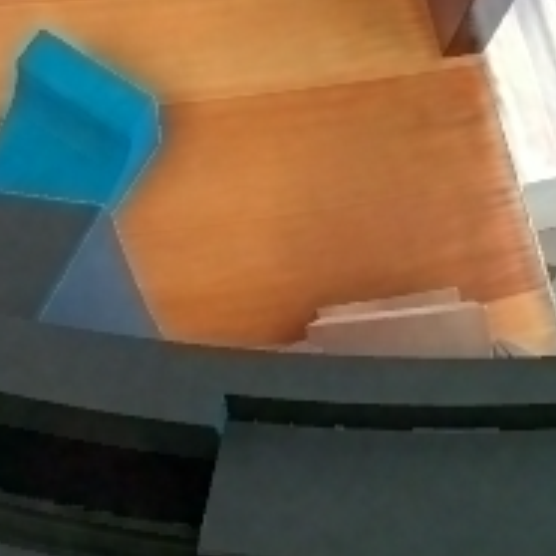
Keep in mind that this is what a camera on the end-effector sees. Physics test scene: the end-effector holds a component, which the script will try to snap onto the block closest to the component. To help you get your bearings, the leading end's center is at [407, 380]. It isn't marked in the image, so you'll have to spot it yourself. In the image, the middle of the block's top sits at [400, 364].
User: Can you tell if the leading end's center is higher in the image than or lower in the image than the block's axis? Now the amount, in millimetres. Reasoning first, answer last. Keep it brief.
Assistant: Leading end at [407, 380], block at [400, 364]
Gap along the axis ≈ 7.9 mm
Pushed straight on, it lands at [399, 382]
Its miss has a component of 17.5 px down in the image
Scale that way ≈ 4.68 px/mm
Offset = 17.5 / 4.68 = 3.7 mm
So: Lower, 3.7 mm

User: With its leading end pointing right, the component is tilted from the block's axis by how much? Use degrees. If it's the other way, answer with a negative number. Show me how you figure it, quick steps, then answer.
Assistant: Leading end at [407, 380]
10 mm back along its center line: [407, 386]
If it were straight, that would be at [419, 378]
The difference has a component of 11.9 px left
At about 5.36 px/mm, that's 11.9 / 5.36 = 2.2 mm
Its tail end leans asin(2.2 / 10) = 13° that way, so its leading end points right
So: 13

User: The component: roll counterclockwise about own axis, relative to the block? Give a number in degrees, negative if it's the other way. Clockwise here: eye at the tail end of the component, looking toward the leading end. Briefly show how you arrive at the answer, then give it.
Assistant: Across its leading end, its midline runs from [331, 387] to [484, 371]
Matched to the block, that would run from [331, 391] to [483, 367]
So it's rolled about 3° clockwise
So: -3
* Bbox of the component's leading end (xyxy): [323, 300, 493, 457]
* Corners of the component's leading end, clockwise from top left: [323, 317], [474, 300], [493, 440], [339, 457]
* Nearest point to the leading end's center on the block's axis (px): [409, 362]
